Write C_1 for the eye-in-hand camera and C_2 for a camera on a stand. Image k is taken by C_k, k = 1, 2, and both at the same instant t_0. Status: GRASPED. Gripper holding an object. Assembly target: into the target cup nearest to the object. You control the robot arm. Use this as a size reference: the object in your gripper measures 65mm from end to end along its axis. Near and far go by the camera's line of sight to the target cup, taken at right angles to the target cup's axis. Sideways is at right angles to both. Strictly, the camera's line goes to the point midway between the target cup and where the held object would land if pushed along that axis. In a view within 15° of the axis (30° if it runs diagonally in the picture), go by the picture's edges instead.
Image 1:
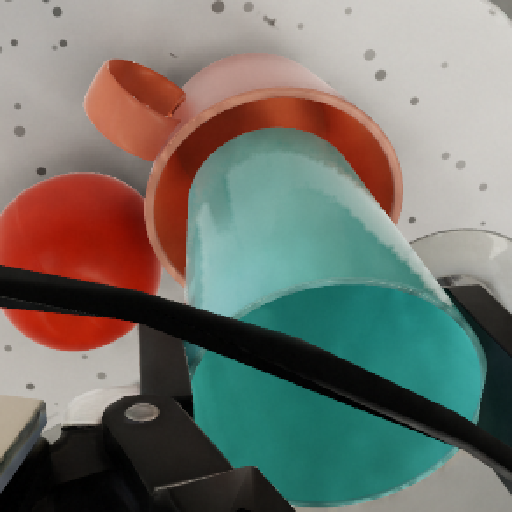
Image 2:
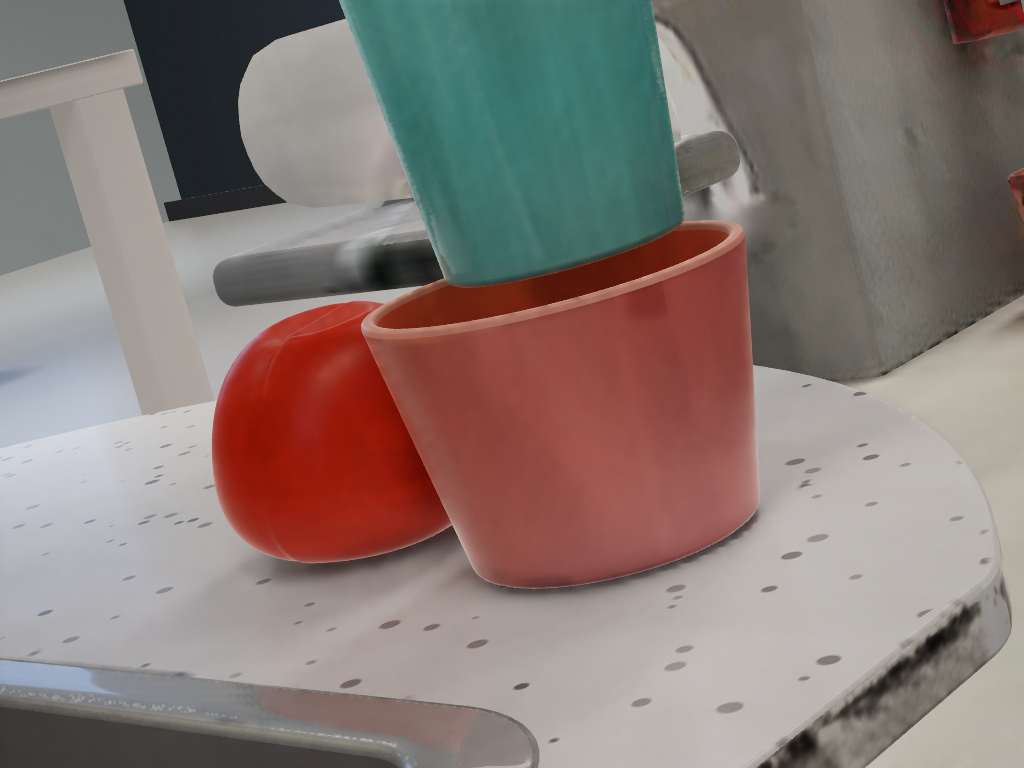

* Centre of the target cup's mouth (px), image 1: [273, 209]
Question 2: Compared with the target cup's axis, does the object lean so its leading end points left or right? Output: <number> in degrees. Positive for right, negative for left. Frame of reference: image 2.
1
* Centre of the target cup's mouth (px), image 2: [550, 272]
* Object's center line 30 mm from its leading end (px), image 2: [513, 55]
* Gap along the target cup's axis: 2.0 mm
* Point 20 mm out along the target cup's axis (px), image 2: [516, 141]
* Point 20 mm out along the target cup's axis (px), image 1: [288, 257]
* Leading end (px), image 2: [566, 252]
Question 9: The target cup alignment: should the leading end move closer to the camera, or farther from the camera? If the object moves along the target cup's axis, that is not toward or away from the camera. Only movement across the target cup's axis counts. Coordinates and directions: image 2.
Closer
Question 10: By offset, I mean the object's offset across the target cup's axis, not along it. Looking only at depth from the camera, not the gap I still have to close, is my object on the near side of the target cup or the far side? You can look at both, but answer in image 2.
It's on the far side.
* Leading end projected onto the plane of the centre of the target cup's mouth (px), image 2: [569, 266]
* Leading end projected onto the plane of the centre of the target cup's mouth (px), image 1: [269, 196]
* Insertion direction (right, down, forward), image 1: [0.00, -0.51, 0.86]
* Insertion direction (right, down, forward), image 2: [0.25, 0.95, 0.20]
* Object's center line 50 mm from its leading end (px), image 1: [313, 343]
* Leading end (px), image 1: [271, 200]
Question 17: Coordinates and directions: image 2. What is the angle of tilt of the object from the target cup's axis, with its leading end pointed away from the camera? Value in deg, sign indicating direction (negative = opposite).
0
